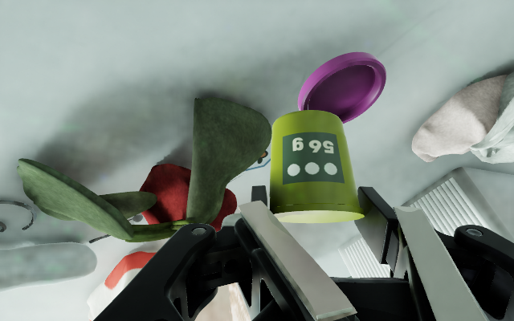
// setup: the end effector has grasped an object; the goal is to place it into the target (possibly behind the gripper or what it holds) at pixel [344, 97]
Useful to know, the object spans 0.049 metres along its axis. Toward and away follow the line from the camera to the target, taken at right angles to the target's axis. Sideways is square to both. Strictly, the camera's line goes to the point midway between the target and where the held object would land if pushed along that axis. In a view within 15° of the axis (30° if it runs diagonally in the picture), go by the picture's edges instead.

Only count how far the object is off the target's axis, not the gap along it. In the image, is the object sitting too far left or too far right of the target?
Left

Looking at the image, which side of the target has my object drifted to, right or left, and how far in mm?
Left, 24 mm

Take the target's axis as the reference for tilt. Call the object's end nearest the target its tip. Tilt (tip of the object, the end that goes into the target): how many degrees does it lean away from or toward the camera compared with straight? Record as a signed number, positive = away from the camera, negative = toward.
-8°

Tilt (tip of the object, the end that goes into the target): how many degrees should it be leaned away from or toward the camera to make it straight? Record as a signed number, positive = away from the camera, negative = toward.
8°

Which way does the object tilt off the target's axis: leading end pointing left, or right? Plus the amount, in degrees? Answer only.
Right, 23°

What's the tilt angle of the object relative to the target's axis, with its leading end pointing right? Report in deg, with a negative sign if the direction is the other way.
+23
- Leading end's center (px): [306, 124]
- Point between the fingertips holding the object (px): [310, 200]
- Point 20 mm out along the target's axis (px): [360, 123]
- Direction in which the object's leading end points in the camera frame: [0.01, -0.95, 0.30]
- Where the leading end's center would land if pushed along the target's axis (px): [300, 112]
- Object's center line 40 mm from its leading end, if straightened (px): [338, 187]
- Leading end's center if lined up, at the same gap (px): [352, 109]
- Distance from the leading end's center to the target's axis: 2.6 cm
